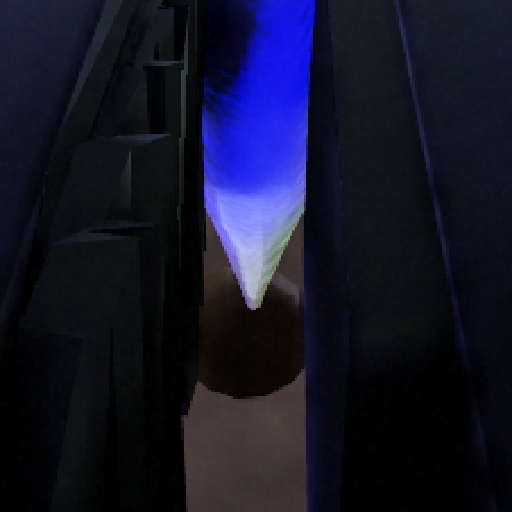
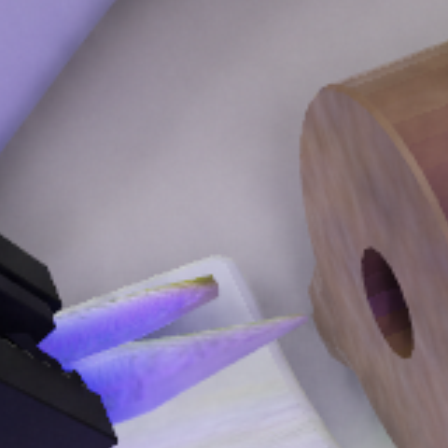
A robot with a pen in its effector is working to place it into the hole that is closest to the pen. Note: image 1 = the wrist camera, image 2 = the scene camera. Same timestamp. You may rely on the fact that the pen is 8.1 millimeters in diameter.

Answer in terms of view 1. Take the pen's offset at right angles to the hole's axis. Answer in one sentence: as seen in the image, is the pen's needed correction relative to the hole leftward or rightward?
Its needed correction is leftward.

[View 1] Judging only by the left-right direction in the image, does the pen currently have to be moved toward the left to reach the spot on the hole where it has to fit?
Yes

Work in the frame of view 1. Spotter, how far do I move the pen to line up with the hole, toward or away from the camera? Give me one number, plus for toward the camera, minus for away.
-2 mm
